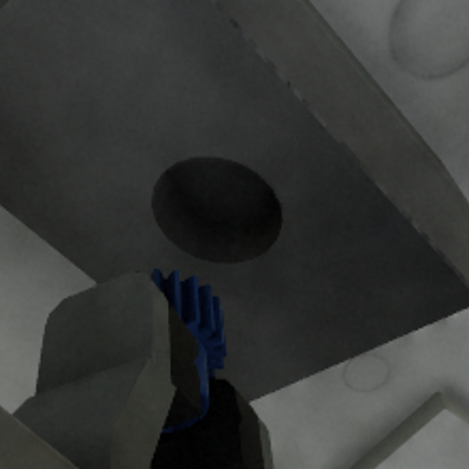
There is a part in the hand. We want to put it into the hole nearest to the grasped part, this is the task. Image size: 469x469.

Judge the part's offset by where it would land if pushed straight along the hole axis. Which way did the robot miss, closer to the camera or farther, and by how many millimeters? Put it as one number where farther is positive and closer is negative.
+10.5 mm

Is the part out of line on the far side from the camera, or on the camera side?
On the far side from the camera, 10.5 mm.

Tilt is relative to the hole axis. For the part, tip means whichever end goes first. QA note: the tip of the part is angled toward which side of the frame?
Left

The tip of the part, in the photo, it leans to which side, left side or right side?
left

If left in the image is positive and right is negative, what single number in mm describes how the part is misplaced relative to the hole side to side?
+3.6 mm

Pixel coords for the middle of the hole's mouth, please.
x=216, y=213

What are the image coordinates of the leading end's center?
x=159, y=313

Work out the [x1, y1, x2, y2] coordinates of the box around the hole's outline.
[151, 156, 281, 263]

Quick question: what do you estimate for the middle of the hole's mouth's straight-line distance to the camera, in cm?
13.5 cm

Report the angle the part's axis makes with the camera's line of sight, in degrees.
47 deg

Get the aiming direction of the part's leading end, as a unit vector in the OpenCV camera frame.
[-0.08, -0.72, 0.69]

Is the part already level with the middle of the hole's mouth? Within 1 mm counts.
No

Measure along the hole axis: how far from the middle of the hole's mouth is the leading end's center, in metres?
0.0186 m

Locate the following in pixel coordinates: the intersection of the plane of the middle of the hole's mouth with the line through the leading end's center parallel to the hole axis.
x=184, y=246

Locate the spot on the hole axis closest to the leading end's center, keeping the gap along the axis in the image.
x=193, y=281
